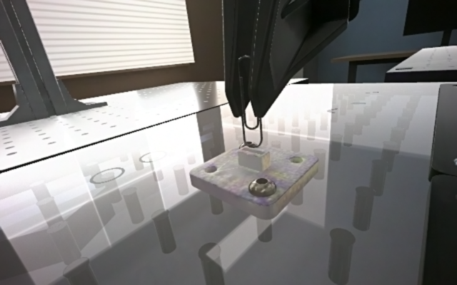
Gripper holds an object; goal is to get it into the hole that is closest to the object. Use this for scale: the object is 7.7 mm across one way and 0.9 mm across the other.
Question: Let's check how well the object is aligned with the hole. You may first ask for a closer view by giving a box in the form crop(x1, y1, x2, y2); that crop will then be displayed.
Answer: crop(210, 80, 310, 180)
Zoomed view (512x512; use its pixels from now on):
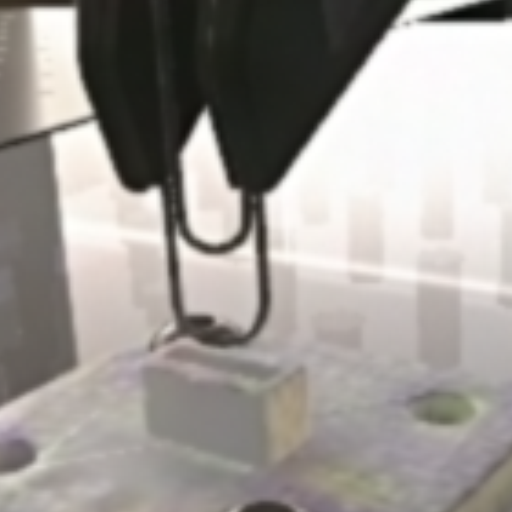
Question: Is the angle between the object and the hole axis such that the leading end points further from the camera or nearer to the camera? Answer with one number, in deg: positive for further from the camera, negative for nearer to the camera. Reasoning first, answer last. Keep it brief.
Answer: If it were straight, the object would be seen about 67° from end-on
It's seen about 67° from end-on
Its upper end leans 67 - 67 = 0°
Answer: 0
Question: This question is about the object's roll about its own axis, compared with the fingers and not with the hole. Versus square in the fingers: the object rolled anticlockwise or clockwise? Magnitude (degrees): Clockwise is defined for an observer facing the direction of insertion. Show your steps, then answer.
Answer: Across its leading end, its midline runs from (187, 349) to (260, 348)
Square in the fingers, that would run from (190, 345) to (258, 352)
So it's rolled about 16° anticlockwise
Answer: 16° anticlockwise
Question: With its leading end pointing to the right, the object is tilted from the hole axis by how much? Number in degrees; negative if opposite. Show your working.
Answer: Leading end at (223, 348)
20 mm back along its center line: (204, 94)
If it were straight, that would be at (206, 94)
The difference has a component of 2.0 px to the left
At about 14.03 px/mm, that's 2.0 / 14.03 = 0.1 mm
Its upper end leans asin(0.1 / 20) = 0° that way
Answer: 0
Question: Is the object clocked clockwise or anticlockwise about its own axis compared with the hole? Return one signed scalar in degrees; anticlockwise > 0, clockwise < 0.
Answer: 30
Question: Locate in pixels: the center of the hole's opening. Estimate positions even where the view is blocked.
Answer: (220, 362)
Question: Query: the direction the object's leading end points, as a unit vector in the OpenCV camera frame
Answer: [0.11, 0.93, 0.35]
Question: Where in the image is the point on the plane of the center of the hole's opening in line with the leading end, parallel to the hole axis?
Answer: (224, 359)
